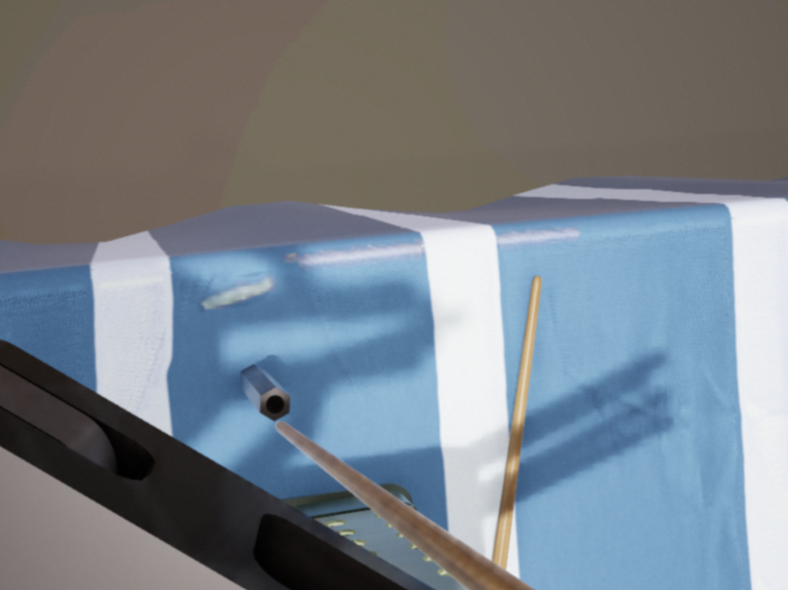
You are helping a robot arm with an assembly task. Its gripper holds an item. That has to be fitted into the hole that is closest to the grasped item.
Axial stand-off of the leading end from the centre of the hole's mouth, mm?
Hard to tell from nearly end-on: probably 0 to 28 mm. A side view would help.
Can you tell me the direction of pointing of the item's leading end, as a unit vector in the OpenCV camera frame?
[-0.28, 0.00, 0.96]
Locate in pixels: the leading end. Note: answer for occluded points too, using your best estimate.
[279, 425]
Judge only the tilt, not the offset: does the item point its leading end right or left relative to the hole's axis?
left
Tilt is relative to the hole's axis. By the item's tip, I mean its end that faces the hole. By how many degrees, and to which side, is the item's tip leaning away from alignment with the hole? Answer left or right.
6 degrees, left
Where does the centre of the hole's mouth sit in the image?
[275, 404]
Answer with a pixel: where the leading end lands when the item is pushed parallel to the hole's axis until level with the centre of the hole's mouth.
[273, 417]
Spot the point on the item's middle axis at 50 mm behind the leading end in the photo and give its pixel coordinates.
[327, 461]
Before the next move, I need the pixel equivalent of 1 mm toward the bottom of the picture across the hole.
2.9
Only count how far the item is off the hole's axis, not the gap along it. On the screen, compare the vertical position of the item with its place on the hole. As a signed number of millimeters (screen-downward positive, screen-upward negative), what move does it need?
-4.4 mm
